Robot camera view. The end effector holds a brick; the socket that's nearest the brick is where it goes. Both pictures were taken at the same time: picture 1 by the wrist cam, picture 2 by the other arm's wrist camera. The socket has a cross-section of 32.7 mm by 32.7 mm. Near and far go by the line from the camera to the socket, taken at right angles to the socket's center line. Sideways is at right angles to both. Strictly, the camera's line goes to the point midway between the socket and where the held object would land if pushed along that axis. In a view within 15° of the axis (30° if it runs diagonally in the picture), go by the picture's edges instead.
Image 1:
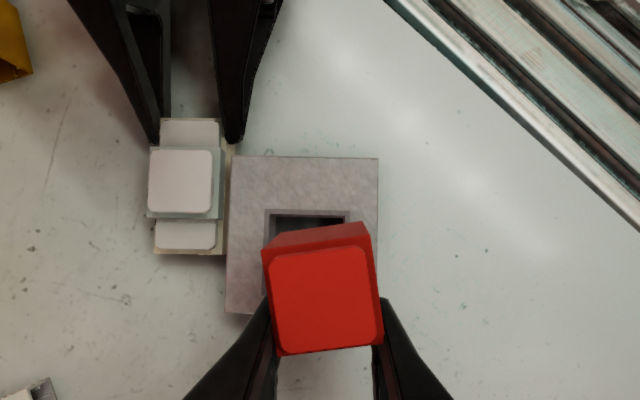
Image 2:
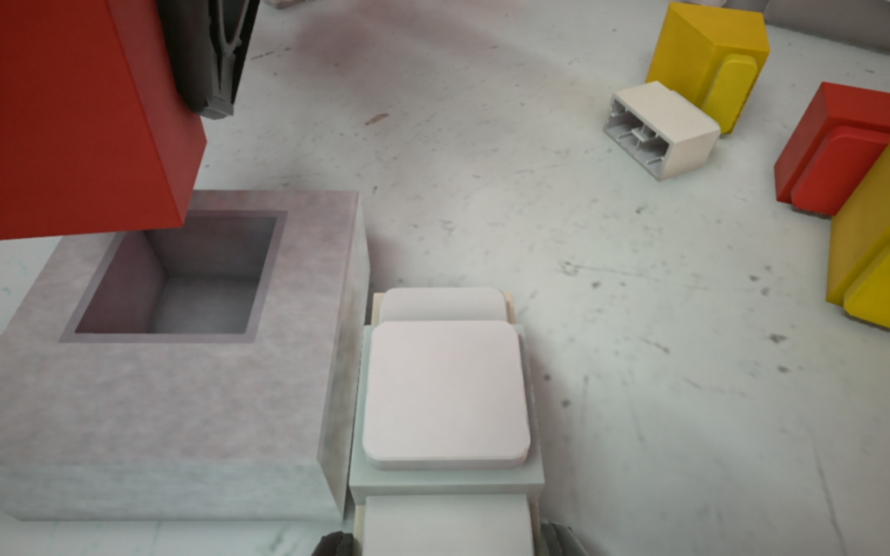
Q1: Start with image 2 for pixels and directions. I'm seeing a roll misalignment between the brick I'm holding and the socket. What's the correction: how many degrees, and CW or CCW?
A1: 9.8° CW

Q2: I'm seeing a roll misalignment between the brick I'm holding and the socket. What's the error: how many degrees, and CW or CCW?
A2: 9.8° CCW

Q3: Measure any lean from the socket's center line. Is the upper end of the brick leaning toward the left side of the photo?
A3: No

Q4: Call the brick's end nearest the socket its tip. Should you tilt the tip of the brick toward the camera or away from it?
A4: away

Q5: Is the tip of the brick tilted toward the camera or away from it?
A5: toward

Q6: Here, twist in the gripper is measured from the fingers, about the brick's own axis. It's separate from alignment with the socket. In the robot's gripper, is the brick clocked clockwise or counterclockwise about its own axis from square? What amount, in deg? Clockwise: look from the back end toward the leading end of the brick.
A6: 10.2° counterclockwise

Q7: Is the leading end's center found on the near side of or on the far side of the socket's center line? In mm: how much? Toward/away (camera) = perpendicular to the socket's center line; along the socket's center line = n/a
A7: 9.2 mm to the far side
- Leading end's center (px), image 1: x=327, y=267
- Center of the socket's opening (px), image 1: x=306, y=252
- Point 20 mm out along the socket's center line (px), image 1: x=303, y=254
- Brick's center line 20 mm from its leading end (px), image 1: x=325, y=280
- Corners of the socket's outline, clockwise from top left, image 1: x=269, y=213, x=345, y=215, x=343, y=292, x=266, y=290
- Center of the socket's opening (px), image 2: x=184, y=269
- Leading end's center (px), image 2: x=108, y=185
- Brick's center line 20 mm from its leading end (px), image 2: x=65, y=82
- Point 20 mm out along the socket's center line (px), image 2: x=147, y=197
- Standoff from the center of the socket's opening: 19.0 mm
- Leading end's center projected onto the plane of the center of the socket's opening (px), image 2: x=148, y=253
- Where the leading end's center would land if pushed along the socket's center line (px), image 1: x=327, y=264

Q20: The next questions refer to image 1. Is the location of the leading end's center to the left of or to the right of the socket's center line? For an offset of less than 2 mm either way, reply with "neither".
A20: Right

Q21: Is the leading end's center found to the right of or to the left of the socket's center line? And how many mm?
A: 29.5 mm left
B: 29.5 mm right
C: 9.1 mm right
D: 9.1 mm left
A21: C
